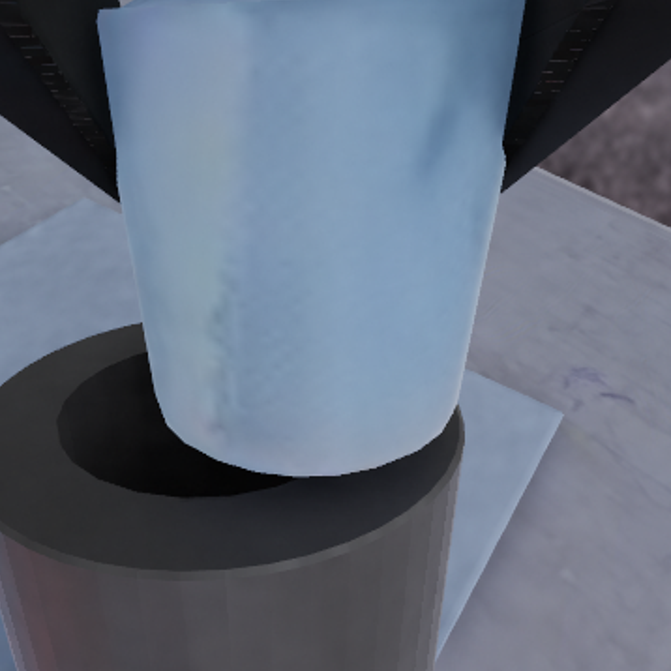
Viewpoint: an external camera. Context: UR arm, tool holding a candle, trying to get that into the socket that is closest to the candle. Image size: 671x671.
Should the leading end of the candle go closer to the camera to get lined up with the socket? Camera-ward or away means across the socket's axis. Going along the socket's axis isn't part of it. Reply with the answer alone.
no
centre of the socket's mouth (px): (211, 404)
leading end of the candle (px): (303, 399)
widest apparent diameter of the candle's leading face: 292 px
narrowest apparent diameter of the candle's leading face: 145 px
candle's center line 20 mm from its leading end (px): (304, 228)
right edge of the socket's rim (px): (365, 398)
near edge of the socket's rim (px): (204, 497)
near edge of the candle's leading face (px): (316, 485)
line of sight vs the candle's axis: 60.5°
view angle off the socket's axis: 60.4°
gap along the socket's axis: 3.7 mm
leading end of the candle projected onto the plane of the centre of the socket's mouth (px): (303, 426)
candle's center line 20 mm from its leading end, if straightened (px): (303, 228)
